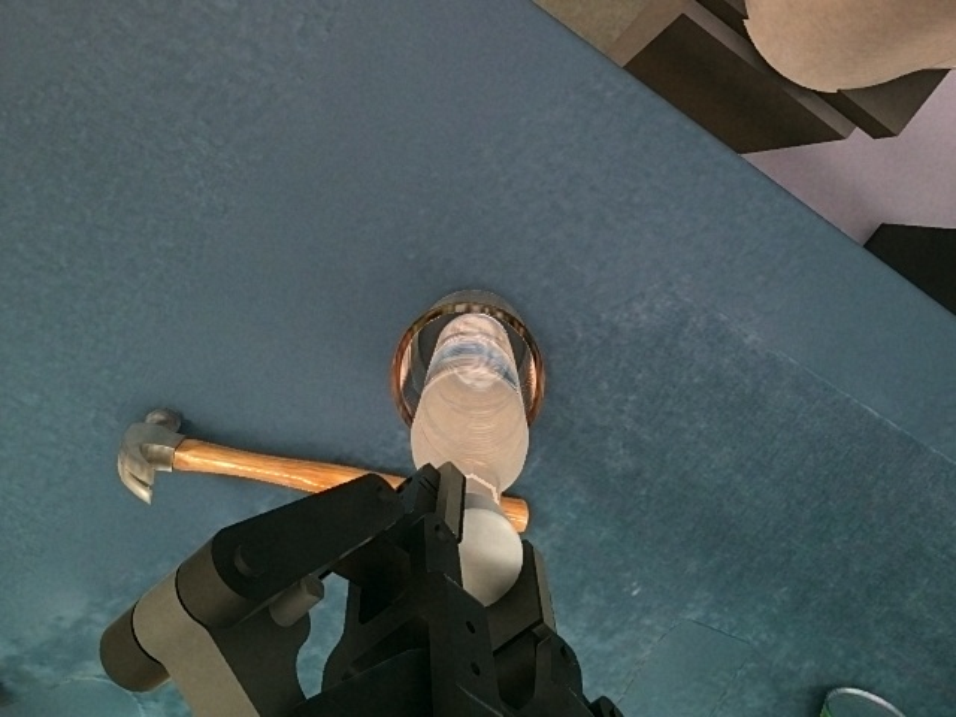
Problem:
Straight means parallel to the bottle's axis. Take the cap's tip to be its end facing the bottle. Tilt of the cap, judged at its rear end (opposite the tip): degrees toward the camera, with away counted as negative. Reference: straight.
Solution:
8°
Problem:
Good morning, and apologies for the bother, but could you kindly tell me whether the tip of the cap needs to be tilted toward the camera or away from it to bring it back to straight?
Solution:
Toward
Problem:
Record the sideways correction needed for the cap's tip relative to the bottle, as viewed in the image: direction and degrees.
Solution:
Right, 11°
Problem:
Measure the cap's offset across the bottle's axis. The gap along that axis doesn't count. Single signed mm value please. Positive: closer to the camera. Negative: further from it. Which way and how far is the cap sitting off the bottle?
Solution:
6.6
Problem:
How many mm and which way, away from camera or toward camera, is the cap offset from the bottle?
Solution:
6.6 mm toward the camera.
